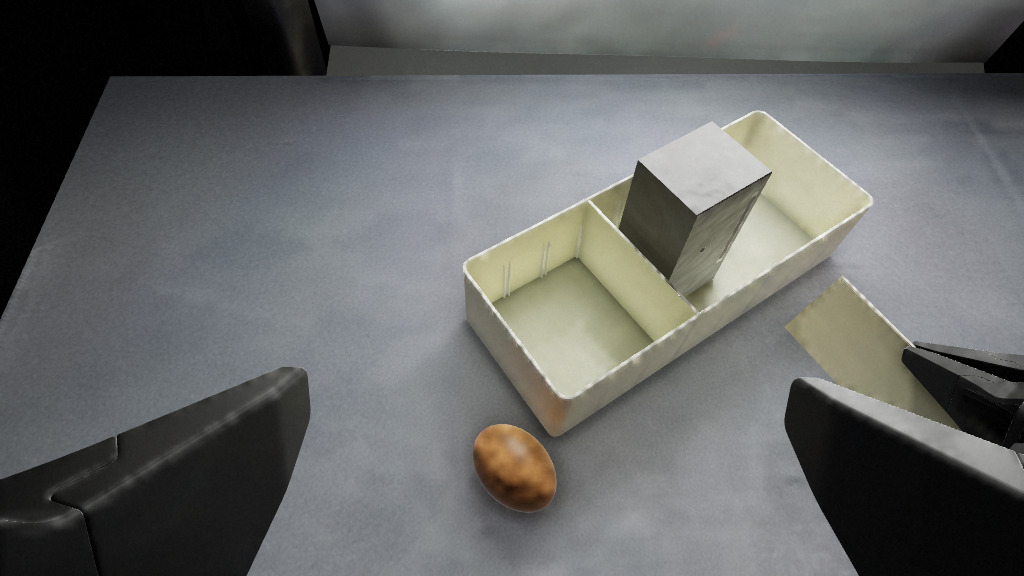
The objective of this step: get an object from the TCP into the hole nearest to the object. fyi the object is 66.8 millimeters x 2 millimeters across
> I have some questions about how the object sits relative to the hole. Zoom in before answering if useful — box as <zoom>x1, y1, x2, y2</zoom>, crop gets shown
<zoom>700, 140, 1020, 460</zoom>
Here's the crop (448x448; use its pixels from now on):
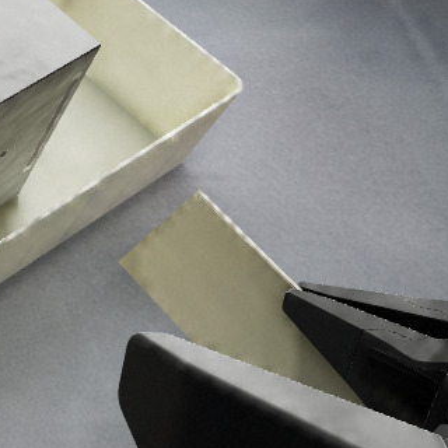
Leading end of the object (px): (155, 227)
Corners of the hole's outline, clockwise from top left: (71, 81), (79, 76), (31, 164), (24, 168)
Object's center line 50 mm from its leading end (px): (237, 311)
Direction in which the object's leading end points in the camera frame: [-0.56, -0.75, 0.35]
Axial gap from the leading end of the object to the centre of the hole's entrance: 68 mm
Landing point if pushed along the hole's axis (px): (51, 130)

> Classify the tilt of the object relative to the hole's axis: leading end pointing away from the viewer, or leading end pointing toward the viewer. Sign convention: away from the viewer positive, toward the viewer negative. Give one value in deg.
-4

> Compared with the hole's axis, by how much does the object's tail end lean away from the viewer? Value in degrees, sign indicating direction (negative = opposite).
4

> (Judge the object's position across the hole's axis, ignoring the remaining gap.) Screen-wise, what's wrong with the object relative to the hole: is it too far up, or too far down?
It's too far down on the screen.

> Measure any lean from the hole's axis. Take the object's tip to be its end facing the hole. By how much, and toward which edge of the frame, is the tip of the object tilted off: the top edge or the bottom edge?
3° toward the top edge

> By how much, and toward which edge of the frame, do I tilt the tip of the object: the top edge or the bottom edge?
3° toward the bottom edge

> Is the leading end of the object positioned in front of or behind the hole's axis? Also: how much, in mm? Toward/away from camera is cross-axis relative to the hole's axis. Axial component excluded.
Unclear from this view: somewhere between 0 mm and 11 mm behind. I'd look again from closer, or from another side.

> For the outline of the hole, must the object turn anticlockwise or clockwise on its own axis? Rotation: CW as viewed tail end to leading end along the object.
Anticlockwise

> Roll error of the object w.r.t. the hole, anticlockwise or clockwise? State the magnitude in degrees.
Clockwise, 5°
